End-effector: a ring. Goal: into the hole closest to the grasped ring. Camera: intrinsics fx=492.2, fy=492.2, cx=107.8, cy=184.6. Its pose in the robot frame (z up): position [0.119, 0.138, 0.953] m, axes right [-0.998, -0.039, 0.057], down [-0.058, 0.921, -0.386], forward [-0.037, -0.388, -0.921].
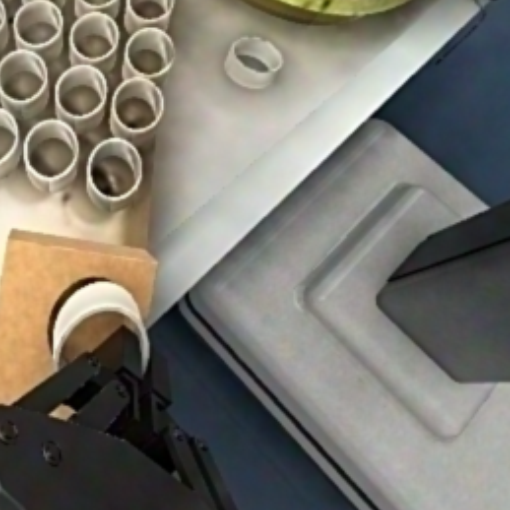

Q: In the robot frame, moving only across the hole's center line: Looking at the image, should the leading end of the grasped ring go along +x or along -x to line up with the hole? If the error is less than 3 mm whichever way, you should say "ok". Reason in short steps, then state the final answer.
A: Move right ≈ -2.0 mm, along [-0.94, -0.34, 0.06]
Move to the far side ≈ 2.2 mm, along [-0.33, 0.84, -0.44]
x: -2.0 × -0.94 + 2.2 × -0.33 = 1.2 mm
Answer: ok

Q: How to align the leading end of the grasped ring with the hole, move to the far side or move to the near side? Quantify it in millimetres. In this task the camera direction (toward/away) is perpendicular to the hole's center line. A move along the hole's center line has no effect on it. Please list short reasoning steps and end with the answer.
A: Leading end at (96, 330), hole at (89, 325)
Gap along the axis ≈ 12.4 mm
Pushed straight in, it lands at (92, 318)
Its miss has a component of 6.0 px to the near side
Scale that way ≈ 2.76 px/mm
Offset = 6.0 / 2.76 = 2.2 mm
Answer: 2.2 mm to the far side

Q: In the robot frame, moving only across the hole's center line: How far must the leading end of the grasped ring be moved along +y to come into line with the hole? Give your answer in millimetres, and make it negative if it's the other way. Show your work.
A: Move right ≈ -2.0 mm, along [-0.94, -0.34, 0.06]
Move to the far side ≈ 2.2 mm, along [-0.33, 0.84, -0.44]
y: -2.0 × -0.34 + 2.2 × 0.84 = 2.5 mm
Answer: 2.5

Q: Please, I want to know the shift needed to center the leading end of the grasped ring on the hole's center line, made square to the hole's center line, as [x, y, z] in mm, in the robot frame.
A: [1.2, 2.5, -1.1]

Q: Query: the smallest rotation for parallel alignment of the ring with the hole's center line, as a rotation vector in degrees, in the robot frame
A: [8, -1, 1]

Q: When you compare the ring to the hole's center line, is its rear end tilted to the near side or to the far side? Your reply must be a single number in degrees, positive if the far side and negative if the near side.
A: 8
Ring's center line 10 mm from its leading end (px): (99, 346)
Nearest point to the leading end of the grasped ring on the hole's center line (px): (92, 338)
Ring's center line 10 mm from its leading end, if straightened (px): (100, 341)
